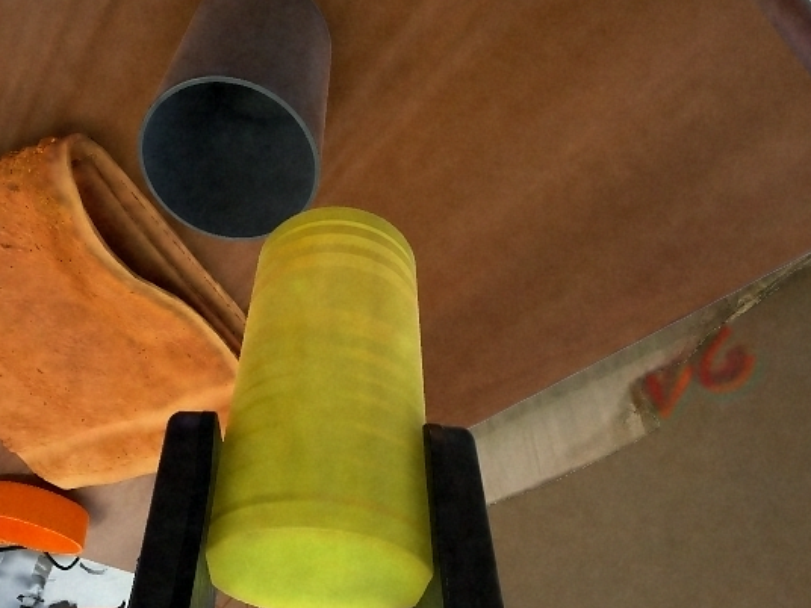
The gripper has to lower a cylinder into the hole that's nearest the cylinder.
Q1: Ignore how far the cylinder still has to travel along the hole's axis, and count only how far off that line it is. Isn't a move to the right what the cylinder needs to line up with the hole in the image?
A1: No
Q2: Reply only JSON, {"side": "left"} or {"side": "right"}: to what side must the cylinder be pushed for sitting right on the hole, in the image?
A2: {"side": "left"}
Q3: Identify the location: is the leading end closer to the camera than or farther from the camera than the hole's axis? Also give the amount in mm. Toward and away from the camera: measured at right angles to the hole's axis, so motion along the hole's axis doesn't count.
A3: closer, 9.3 mm
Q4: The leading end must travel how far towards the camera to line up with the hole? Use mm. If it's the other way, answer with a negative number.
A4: -9.3
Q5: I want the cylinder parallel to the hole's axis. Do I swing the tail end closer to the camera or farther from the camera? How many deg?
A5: farther, 2 deg
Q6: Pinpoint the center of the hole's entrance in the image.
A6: (228, 168)
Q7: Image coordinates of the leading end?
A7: (335, 272)
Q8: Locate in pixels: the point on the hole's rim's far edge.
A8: (222, 236)
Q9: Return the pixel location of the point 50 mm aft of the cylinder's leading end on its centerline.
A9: (320, 514)
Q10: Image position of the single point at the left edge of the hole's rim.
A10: (141, 151)
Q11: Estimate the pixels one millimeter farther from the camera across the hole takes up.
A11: 3.6
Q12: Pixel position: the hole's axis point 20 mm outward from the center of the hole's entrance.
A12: (214, 221)
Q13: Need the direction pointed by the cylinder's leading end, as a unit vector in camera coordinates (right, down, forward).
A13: [0.10, -0.77, 0.63]
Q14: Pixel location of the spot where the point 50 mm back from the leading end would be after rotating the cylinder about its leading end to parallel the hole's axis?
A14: (318, 519)
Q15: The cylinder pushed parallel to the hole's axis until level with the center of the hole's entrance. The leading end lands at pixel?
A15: (343, 156)
